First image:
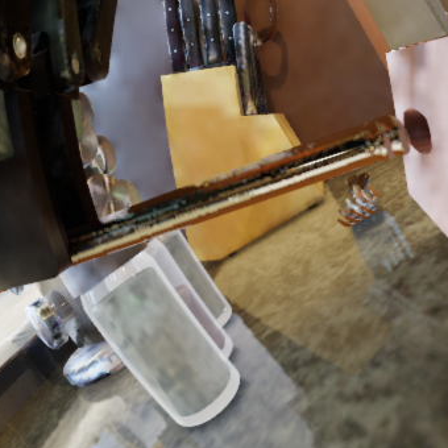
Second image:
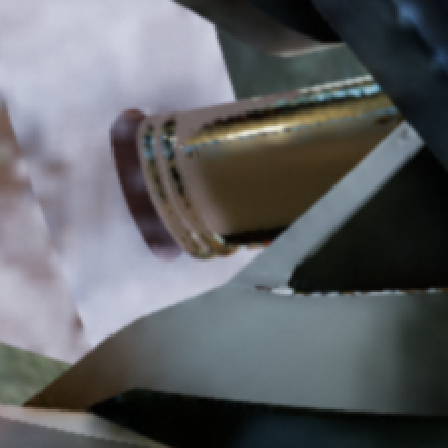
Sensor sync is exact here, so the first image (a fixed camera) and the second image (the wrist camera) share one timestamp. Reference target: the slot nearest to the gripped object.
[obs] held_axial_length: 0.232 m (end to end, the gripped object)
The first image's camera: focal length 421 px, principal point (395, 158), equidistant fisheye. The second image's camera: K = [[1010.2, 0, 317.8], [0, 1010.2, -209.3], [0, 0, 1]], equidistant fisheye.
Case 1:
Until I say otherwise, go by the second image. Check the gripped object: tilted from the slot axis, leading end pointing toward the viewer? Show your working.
If it were straight, the gripped object would be seen about 40° from end-on
It's seen about 44° from end-on
Its tail end leans 44 - 40 = 4° away from the viewer, so its leading end points toward the viewer
Answer: Yes
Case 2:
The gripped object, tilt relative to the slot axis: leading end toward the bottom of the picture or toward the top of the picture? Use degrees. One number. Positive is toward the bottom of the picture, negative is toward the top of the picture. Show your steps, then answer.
Leading end at (166, 190)
20 mm back along its center line: (278, 171)
If it were straight, that would be at (273, 194)
The difference has a component of 23.1 px toward the top of the picture
At about 8.09 px/mm, that's 23.1 / 8.09 = 2.9 mm
Its tail end leans asin(2.9 / 20) = 8° that way, so its leading end points toward the bottom of the picture
Answer: 8
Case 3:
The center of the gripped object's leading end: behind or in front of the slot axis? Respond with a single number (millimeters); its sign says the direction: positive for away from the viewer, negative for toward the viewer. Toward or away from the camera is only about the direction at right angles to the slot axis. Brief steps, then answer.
The second image: leading end at (166, 190), slot at (151, 186)
The first image: leading end at (400, 131), slot at (416, 130)
Let g be the gap along the axis, d the offset away from the second image's camera, and s the offset downward in the second image
s ≈ 0.4 mm
In the second image it looks 2.0 mm out along the axis: 0.63 g + 0.77 d = 2.0
In the first image it looks 3.4 mm out along the axis: 0.97 g + 0.13 d + 0.19 s = 3.4
Solving: g = 3.5 mm, d = -0.2 mm
Answer: -0.2
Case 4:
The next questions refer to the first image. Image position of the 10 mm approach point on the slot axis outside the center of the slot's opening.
(370, 139)
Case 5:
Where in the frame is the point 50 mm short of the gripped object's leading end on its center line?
(177, 209)
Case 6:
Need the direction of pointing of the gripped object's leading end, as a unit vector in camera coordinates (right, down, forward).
[0.91, -0.32, 0.25]
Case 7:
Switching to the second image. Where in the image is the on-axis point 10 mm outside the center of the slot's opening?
(200, 188)
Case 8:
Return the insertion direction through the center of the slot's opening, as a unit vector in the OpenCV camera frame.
[-0.75, 0.25, 0.61]
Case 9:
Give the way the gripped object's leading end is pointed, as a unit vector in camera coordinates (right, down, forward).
[-0.78, 0.36, 0.52]
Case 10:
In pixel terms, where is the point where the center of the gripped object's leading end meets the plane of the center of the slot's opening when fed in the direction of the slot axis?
(149, 189)
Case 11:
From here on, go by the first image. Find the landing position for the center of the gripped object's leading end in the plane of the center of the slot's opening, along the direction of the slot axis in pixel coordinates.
(415, 128)
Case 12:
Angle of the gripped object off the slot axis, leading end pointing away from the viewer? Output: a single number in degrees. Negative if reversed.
5
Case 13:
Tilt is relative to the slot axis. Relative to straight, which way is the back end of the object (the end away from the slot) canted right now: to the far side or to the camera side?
Camera side
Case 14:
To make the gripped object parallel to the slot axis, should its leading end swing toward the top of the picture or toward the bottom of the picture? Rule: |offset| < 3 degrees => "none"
Down
